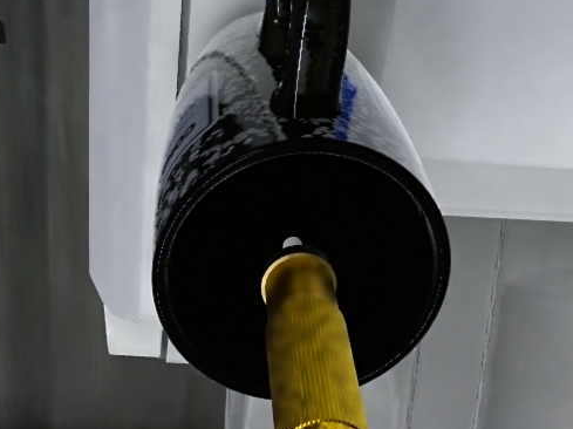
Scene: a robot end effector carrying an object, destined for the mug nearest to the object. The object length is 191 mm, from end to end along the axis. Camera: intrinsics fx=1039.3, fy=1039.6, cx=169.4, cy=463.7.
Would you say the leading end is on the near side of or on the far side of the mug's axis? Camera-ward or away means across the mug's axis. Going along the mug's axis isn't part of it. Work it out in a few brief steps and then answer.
Leading end at [292, 244], mug at [300, 284]
Gap along the axis ≈ 2.0 mm
Pushed straight in, it lands at [291, 241]
Its miss has a component of 43.5 px to the near side
Scale that way ≈ 3.05 px/mm
Offset = 43.5 / 3.05 = 14.3 mm
=> Near side
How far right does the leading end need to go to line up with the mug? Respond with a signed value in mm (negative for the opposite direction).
0.4
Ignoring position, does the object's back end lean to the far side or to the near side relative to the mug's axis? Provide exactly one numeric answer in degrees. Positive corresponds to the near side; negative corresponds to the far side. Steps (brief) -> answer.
If it were straight, the object would be seen about 29° from end-on
It's seen about 28° from end-on
Its back end leans 29 - 28 = 1° to the near side, so its leading end points to the far side
=> 1
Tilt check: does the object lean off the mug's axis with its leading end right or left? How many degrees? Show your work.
Leading end at [292, 244]
50 mm back along its center line: [306, 340]
If it were straight, that would be at [308, 343]
The difference has a component of 1.0 px left
At about 4.11 px/mm, that's 1.0 / 4.11 = 0.2 mm
Its back end leans asin(0.2 / 50) = 0° that way
=> 0 deg
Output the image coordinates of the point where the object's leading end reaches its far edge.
[293, 253]
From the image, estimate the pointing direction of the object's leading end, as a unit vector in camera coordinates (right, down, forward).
[0.02, -0.63, 0.78]
